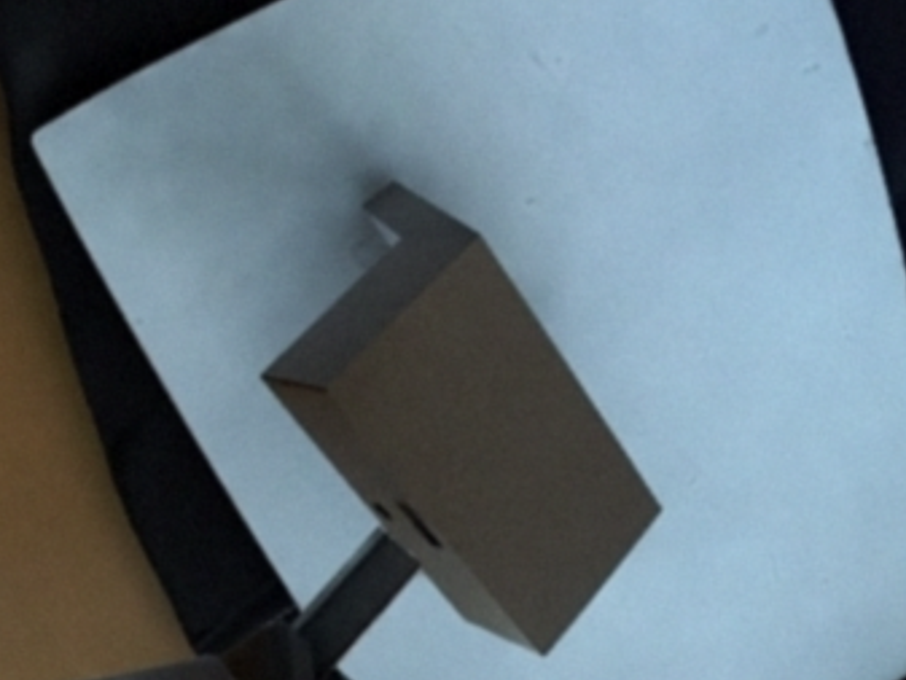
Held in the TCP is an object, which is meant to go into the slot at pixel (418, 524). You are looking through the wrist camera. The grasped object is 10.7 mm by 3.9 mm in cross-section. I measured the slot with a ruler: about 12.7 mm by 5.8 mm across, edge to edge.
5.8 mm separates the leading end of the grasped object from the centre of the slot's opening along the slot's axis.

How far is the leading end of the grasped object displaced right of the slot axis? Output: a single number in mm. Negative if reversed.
0

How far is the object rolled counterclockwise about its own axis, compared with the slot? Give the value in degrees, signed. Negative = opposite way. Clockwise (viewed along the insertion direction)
32

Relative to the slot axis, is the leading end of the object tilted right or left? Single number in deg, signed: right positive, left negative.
-2

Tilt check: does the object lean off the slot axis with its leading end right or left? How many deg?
2° left

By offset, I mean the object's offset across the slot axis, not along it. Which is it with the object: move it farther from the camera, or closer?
Move it farther from the camera, 5 mm.

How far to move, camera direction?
5 mm away from the camera.
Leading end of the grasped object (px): (402, 544)
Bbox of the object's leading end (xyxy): [378, 522, 427, 565]
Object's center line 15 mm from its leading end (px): (347, 607)
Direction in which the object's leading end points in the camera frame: [0.63, -0.67, 0.39]
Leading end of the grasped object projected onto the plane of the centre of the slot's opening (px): (423, 520)
